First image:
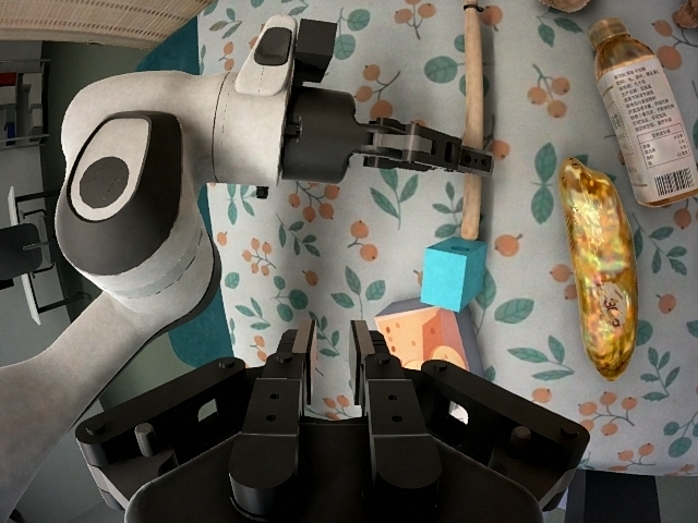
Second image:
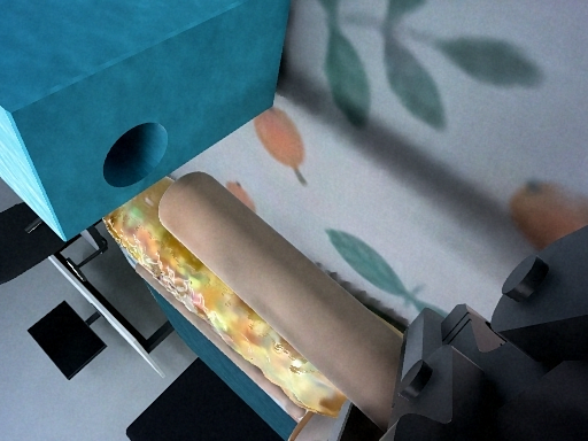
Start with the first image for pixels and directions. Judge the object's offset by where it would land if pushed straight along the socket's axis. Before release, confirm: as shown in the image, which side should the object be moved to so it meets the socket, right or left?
Left
